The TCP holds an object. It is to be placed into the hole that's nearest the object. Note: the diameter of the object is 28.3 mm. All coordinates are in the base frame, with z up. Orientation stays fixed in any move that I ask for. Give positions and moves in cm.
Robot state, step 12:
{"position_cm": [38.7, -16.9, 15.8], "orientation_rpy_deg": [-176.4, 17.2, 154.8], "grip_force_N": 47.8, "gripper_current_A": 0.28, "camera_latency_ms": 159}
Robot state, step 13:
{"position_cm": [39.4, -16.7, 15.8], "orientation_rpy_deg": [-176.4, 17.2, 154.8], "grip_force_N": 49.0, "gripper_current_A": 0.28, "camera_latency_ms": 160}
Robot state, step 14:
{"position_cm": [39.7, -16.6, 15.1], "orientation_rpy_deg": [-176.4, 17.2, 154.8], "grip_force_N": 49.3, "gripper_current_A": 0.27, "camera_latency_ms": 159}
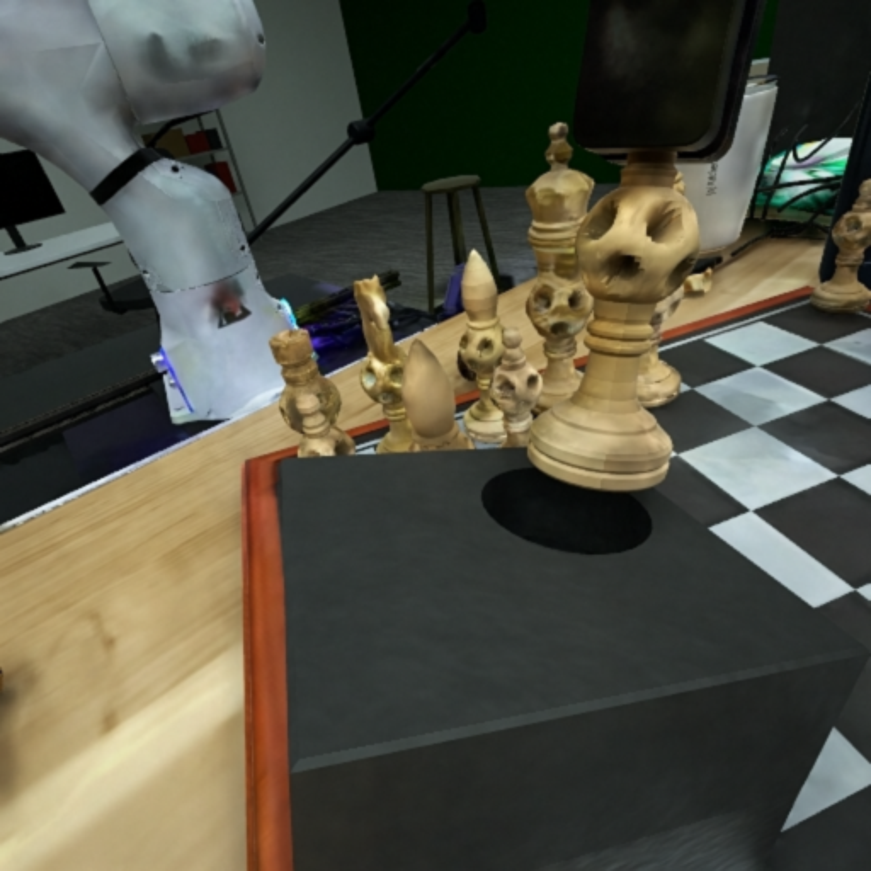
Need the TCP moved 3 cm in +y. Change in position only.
[0.0, 3.0, 0.0]

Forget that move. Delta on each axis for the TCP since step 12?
[1.0, 0.3, -0.7]
